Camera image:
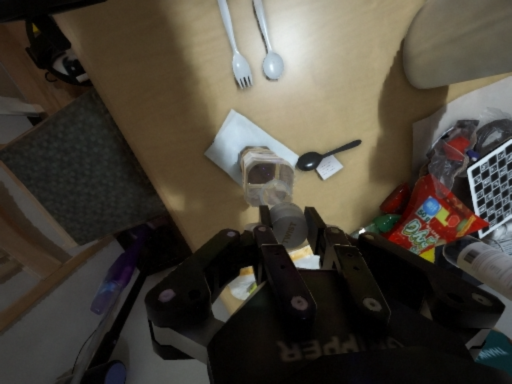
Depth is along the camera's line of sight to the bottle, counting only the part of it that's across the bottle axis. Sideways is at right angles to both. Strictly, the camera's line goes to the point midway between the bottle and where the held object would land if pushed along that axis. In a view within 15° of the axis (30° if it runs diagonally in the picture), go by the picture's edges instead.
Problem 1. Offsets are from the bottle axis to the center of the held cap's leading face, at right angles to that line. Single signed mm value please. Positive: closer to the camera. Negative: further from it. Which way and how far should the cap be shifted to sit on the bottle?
5.8
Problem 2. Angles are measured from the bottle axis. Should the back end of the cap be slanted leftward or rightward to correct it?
It should be slanted rightward.
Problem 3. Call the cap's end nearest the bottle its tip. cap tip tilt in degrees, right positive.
6
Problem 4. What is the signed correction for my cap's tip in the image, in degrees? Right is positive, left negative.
-6°
